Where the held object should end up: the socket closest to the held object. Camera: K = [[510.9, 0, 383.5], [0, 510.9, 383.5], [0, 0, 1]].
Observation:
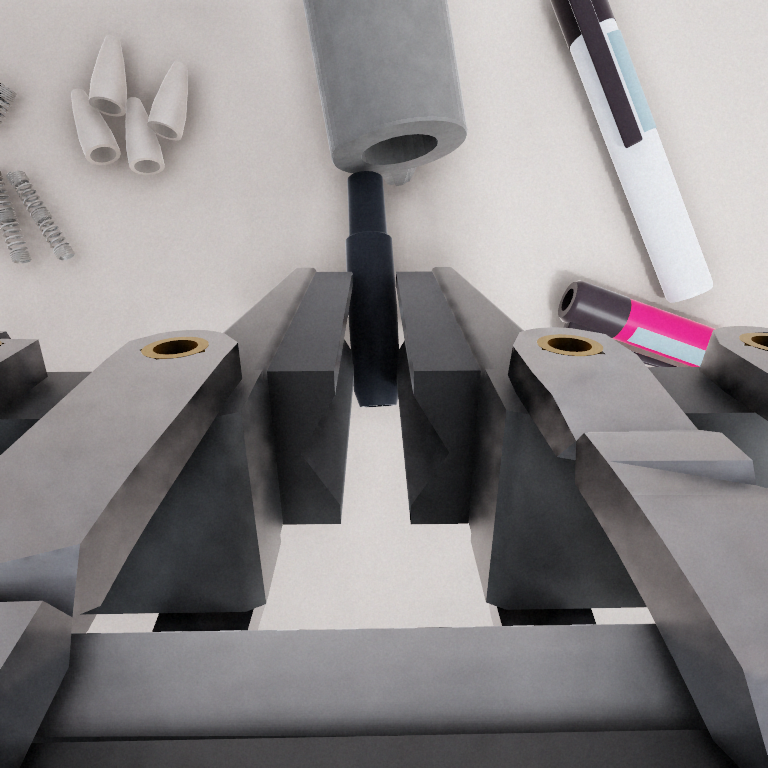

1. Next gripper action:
Swing the held object's rear end 6° to the right and 11° away from the viewer, pivoting on its leading end. Shift the held object 8.3 mm to the right and 7.6 mm toward the viewer. Then push it straight in.
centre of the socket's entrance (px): [399, 150]
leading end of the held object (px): [365, 179]
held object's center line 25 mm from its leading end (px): [371, 289]
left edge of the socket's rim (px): [361, 158]
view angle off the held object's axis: 63°
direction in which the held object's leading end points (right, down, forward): [-0.06, -0.99, 0.09]
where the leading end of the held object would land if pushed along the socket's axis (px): [363, 169]
